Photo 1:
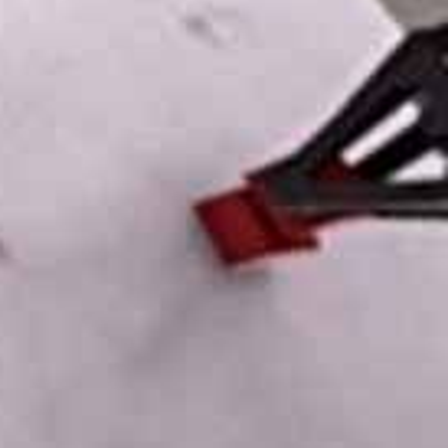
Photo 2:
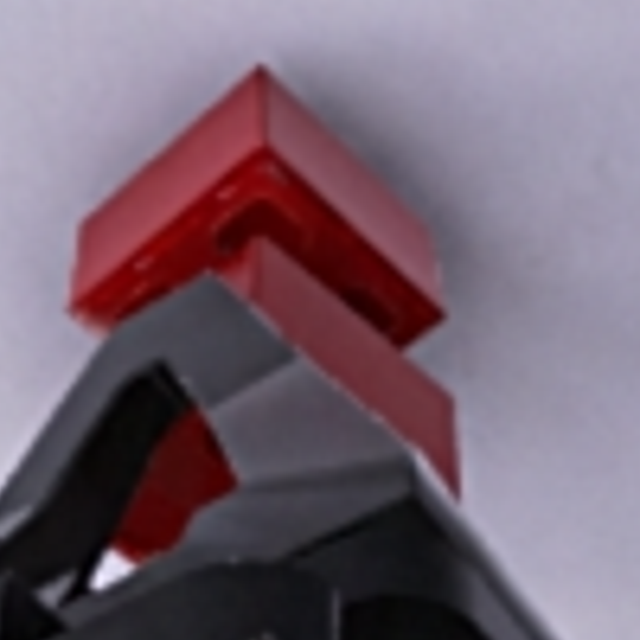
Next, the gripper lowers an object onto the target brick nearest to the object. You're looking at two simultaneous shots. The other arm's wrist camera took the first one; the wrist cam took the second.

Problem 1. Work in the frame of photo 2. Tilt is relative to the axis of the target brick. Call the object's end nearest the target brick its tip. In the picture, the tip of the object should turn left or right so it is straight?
left

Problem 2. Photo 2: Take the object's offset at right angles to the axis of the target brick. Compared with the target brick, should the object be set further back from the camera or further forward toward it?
Further forward

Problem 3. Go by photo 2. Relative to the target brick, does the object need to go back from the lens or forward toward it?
Forward toward the lens, 6.7 mm.

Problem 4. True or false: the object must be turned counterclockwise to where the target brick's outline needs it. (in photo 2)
False

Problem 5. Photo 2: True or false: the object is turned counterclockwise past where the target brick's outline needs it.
True
